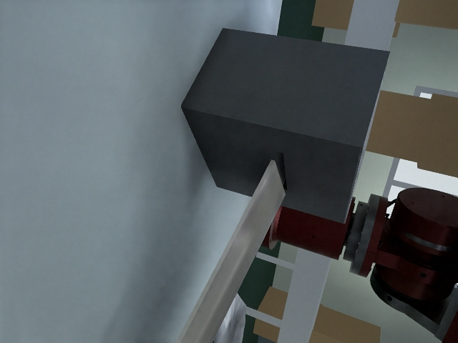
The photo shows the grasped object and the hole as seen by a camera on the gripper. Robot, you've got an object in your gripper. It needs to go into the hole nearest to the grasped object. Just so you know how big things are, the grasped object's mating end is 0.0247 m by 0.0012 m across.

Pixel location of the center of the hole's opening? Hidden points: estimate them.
(282, 172)

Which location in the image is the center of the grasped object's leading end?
(279, 177)

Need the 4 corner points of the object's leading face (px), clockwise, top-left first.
(272, 156), (276, 157), (285, 194), (282, 193)

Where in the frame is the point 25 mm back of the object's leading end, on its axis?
(246, 242)

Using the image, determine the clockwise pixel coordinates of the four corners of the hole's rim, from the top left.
(277, 151), (283, 153), (287, 189), (282, 188)

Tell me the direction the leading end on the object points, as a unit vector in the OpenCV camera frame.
[0.46, -0.81, 0.37]

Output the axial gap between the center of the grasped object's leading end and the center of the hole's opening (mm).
1.1

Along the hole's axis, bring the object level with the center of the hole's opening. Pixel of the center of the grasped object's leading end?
(280, 174)

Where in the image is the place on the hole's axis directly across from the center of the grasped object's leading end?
(281, 175)

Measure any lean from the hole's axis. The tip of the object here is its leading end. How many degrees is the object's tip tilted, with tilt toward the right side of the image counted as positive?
5.5°

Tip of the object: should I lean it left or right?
Left.

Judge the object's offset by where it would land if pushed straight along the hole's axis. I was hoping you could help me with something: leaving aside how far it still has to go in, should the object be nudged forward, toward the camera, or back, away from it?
forward

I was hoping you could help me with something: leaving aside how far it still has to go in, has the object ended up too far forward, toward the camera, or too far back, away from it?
back

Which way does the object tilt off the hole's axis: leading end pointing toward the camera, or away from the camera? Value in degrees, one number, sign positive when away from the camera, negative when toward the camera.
-0.8

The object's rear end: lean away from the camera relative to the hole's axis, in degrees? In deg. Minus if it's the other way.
0.8

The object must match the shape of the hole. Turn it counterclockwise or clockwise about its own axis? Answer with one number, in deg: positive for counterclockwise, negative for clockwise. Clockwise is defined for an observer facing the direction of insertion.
-4.1

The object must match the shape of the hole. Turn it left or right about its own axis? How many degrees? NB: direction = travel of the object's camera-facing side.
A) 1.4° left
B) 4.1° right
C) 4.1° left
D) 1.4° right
B
